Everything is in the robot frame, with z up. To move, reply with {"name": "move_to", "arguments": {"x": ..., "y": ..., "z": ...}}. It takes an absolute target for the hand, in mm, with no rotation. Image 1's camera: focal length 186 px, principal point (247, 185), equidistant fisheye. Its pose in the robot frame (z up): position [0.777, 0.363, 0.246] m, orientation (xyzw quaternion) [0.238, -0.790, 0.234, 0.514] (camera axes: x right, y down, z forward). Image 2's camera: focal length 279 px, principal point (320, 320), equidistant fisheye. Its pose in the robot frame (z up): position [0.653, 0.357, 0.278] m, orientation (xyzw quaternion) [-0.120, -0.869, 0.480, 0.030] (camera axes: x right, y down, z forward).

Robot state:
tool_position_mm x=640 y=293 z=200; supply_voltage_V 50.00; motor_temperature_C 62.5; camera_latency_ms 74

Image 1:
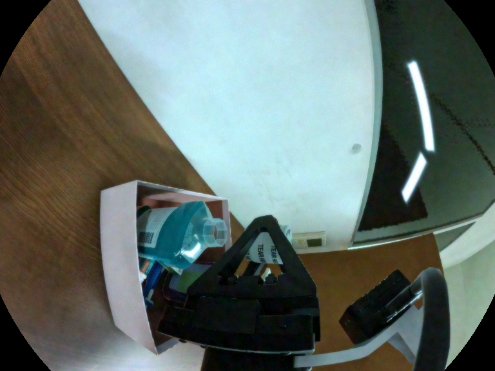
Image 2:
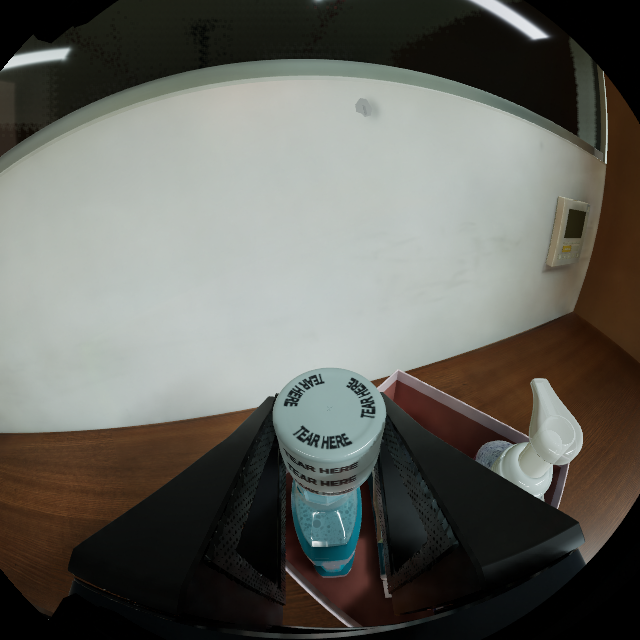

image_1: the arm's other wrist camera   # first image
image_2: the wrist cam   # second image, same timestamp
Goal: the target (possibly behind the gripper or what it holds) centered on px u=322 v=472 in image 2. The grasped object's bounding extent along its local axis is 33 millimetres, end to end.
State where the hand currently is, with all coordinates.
x=640 y=293 z=200
